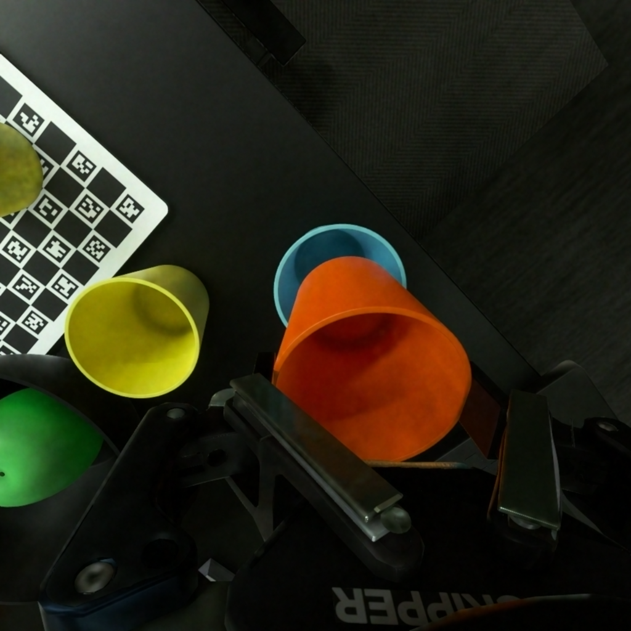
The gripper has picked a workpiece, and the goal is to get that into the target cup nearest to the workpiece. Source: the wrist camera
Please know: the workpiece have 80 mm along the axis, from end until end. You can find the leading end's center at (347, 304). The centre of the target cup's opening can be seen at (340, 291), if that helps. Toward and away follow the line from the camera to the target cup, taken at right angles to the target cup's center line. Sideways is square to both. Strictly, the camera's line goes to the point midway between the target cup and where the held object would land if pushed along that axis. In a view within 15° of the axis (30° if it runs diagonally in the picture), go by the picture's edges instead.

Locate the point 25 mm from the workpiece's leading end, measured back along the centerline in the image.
(352, 326)
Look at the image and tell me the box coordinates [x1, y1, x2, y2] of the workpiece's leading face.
[296, 255, 397, 347]
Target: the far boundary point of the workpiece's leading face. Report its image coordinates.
(363, 343)
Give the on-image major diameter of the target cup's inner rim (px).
125
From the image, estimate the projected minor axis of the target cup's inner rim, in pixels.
118
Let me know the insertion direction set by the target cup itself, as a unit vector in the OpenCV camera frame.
[-0.05, -0.34, 0.94]
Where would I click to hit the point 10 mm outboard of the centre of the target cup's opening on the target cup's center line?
(342, 296)
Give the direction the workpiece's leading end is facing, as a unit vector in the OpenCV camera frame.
[-0.04, -0.47, 0.88]
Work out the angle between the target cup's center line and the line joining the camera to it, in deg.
18
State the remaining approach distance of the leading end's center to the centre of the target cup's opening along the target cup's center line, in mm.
10.6 mm
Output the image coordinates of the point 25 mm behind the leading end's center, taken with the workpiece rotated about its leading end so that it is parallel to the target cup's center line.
(353, 319)
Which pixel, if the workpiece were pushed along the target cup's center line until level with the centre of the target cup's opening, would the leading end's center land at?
(345, 298)
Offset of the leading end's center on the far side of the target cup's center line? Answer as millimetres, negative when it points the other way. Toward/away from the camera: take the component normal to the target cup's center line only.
+4.8
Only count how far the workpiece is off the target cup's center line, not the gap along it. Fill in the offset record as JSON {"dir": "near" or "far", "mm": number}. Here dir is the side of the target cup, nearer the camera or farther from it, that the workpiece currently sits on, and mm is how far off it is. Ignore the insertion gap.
{"dir": "far", "mm": 4.8}
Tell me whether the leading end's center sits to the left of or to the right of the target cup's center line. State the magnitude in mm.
0.8 mm right
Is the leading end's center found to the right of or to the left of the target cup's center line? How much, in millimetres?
0.8 mm right
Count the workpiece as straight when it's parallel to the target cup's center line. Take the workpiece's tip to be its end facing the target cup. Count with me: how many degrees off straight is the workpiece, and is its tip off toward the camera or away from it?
8 degrees, toward the camera.
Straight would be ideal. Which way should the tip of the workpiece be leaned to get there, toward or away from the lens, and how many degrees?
Away from the lens, 8°
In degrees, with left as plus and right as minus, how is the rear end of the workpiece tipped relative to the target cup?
+4°
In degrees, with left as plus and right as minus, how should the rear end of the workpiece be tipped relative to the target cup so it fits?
-4°
